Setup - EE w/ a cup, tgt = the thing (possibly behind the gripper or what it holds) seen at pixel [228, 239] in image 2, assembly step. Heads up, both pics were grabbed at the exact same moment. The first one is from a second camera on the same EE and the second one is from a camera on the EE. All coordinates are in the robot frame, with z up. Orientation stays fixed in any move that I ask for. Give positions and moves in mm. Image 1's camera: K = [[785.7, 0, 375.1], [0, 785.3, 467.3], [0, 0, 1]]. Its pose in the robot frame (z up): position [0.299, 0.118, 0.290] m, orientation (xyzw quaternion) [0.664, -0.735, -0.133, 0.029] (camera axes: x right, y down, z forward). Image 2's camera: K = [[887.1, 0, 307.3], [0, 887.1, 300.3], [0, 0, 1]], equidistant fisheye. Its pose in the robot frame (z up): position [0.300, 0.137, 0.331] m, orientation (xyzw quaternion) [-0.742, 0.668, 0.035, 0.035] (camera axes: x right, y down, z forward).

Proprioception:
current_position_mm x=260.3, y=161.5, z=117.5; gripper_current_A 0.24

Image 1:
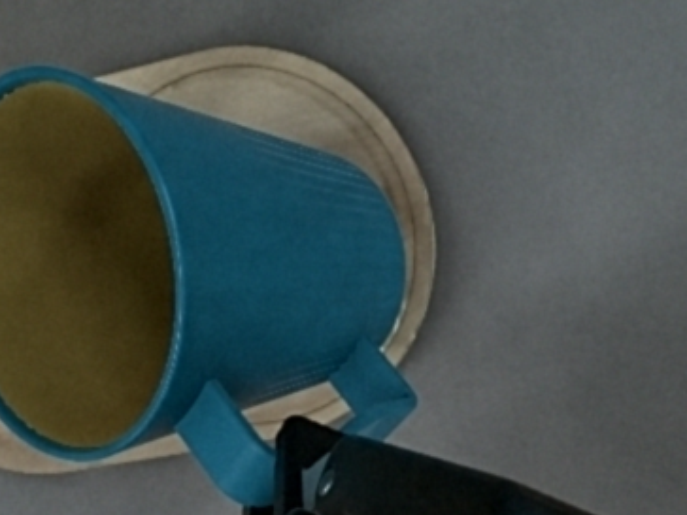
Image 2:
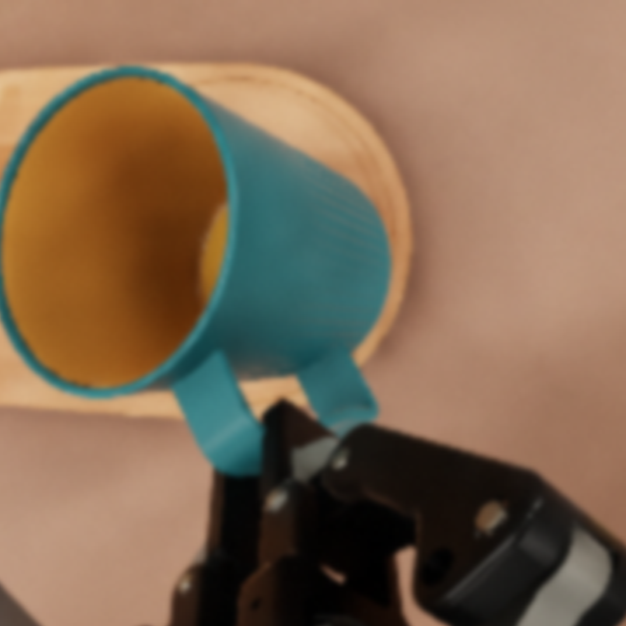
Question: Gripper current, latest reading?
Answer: 0.24 A

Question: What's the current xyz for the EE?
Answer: x=260.3, y=161.5, z=117.5
